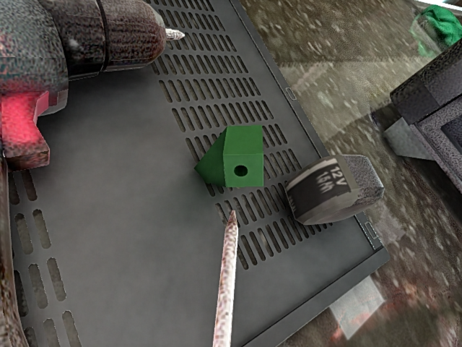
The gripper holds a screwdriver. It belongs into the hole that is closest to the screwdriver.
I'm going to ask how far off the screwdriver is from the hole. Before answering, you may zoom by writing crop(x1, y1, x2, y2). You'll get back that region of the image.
crop(160, 120, 330, 290)
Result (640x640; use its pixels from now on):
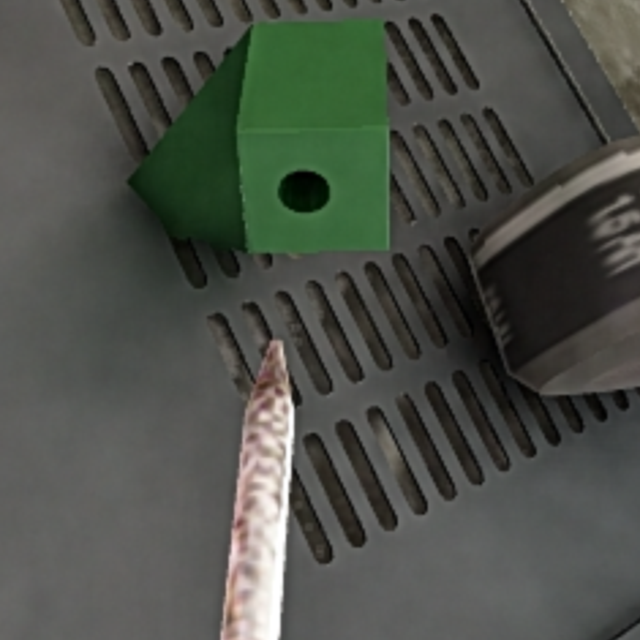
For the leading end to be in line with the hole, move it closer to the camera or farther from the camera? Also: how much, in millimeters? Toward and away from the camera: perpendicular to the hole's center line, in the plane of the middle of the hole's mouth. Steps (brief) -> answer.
Leading end at [276, 343], hole at [304, 192]
Gap along the axis ≈ 26.7 mm
Pushed straight in, it lands at [288, 193]
Its miss has a component of 3.0 px farther from the camera
Scale that way ≈ 6.69 px/mm
Offset = 3.0 / 6.69 = 0.4 mm
=> 0.4 mm closer
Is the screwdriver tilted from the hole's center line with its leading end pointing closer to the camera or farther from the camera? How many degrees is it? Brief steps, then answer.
If it were straight, the screwdriver would be seen about 43° from end-on
It's seen about 49° from end-on
Its back end leans 49 - 43 = 6° farther from the camera, so its leading end points closer to the camera
=> 6° closer
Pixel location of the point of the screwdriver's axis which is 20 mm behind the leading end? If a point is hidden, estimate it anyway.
[260, 509]
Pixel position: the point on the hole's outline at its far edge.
[302, 213]
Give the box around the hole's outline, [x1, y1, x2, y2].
[278, 170, 330, 213]
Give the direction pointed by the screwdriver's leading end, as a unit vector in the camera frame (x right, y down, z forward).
[0.08, -0.67, 0.74]
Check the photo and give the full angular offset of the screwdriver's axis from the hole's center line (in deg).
6
